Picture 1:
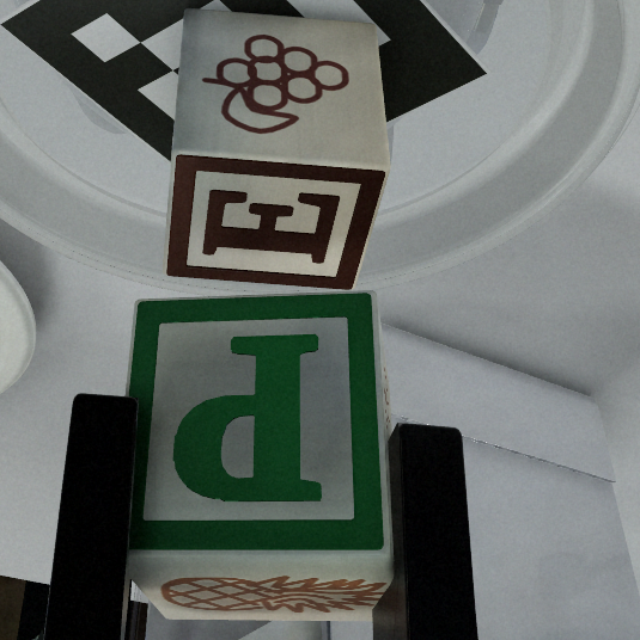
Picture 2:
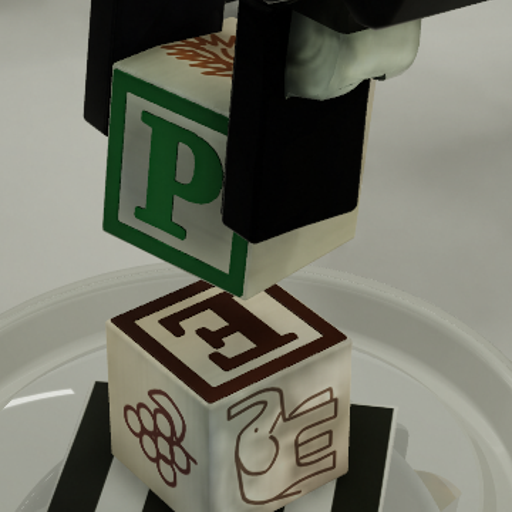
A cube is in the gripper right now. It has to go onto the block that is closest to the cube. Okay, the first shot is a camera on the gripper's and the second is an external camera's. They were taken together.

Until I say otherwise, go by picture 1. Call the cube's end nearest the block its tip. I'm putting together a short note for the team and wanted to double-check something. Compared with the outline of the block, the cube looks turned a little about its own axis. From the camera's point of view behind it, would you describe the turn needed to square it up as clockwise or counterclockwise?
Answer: Clockwise
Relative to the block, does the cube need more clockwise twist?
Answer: Yes.
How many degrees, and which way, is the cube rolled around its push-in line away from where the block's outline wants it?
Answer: 14.2° counterclockwise.
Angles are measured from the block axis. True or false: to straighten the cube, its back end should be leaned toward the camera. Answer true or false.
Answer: true
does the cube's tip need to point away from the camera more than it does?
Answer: yes
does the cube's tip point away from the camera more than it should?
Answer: no
